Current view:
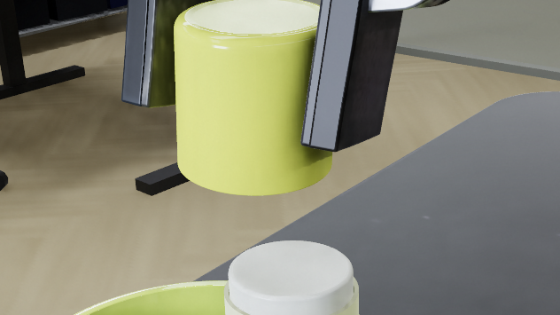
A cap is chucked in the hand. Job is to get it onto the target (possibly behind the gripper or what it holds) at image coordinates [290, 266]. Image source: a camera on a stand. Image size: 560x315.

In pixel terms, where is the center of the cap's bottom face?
[254, 161]

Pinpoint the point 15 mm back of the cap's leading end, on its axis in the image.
[255, 90]

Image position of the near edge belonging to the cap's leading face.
[254, 196]

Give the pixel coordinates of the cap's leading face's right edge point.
[331, 161]

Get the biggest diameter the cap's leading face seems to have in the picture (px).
154

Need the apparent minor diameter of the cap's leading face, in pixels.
65

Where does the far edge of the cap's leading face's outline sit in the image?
[254, 131]

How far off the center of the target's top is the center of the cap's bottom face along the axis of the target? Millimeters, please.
19 mm

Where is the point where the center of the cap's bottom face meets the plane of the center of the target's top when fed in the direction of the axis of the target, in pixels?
[258, 247]

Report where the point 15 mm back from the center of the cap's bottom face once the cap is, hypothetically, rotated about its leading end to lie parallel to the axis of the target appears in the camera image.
[251, 88]

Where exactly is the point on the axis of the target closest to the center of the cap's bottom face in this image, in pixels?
[287, 176]

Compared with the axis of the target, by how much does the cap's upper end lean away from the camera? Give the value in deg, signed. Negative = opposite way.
-4

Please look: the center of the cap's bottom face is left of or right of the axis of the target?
Left

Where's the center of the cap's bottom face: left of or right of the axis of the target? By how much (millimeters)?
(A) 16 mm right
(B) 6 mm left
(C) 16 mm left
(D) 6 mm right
B

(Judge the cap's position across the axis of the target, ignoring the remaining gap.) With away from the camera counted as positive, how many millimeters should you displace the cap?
-9 mm

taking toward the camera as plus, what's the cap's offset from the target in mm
-9 mm

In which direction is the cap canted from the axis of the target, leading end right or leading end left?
Left
